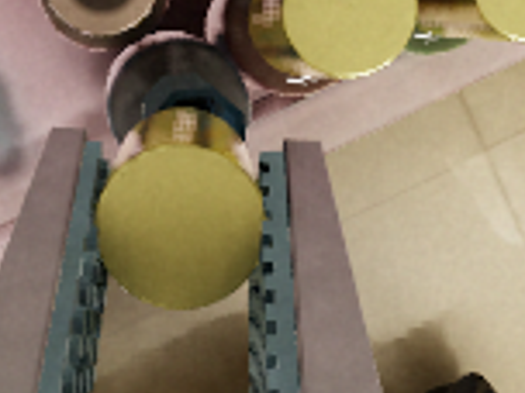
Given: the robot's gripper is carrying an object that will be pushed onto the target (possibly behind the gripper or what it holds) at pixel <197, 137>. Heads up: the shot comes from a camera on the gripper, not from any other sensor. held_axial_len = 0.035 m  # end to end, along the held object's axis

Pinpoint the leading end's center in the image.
(183, 174)
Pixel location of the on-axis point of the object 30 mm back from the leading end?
(180, 219)
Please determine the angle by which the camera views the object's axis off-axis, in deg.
11 degrees
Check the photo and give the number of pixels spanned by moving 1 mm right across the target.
6.4
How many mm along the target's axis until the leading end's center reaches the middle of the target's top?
Can't tell exactly when looking along the axis: probably 0 to 6 mm. A look from the side would help.
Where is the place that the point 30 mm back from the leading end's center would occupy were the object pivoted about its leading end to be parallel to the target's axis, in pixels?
(201, 217)
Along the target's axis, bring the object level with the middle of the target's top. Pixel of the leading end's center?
(181, 171)
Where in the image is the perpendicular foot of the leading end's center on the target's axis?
(198, 139)
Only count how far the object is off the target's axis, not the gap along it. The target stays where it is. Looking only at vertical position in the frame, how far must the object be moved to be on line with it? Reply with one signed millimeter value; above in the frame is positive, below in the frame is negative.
+5.4 mm
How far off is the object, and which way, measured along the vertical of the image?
5.4 mm toward the bottom
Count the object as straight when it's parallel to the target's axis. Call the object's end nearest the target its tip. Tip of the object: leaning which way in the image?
Right
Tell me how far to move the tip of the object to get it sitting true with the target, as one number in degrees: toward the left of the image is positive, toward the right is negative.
5°
